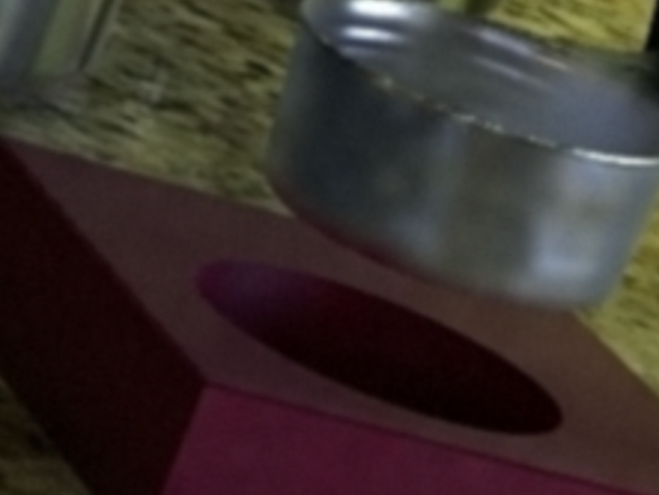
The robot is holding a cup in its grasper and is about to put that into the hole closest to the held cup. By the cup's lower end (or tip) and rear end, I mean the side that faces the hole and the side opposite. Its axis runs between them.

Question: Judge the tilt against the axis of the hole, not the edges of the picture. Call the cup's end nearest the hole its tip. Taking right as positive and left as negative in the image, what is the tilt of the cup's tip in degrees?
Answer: 2°

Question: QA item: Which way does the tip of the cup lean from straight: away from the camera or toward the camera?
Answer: The tip leans 3° away from the camera.

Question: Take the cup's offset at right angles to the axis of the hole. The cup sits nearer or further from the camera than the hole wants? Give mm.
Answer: Further, 3.6 mm.

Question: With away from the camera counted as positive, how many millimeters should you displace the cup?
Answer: -3.6 mm

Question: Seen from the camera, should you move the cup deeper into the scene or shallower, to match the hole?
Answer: Shallower

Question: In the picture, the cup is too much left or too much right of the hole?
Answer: Too much right
